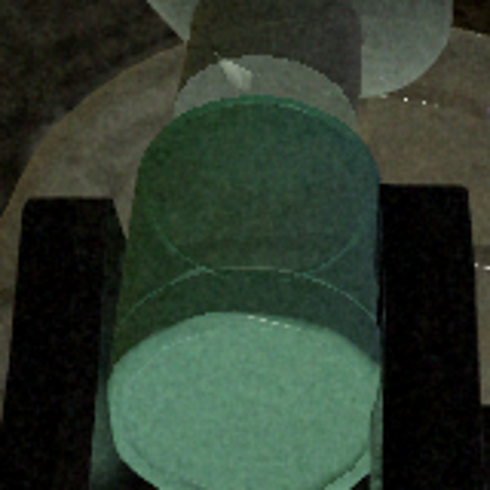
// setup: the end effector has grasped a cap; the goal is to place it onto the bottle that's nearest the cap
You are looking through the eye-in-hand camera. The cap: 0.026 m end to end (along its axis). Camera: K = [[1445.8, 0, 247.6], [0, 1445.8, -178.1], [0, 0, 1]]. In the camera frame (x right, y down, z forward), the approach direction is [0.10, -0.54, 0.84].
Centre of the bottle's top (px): (265, 125)
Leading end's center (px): (258, 189)
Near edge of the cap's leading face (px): (270, 91)
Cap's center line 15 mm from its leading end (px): (253, 315)
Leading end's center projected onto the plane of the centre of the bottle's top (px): (265, 139)
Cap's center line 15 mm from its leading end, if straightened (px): (241, 325)

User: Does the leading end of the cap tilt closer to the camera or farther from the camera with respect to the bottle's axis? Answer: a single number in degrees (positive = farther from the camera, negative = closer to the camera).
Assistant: 5

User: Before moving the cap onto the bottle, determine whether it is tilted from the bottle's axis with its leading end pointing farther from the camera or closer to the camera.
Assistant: Farther

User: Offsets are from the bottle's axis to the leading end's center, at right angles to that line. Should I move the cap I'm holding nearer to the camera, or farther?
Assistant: I should move it nearer.

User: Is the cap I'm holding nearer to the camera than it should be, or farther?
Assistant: It's farther than it should be.

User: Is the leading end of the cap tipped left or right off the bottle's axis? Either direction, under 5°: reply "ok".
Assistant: ok

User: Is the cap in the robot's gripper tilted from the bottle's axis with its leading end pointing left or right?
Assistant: Left
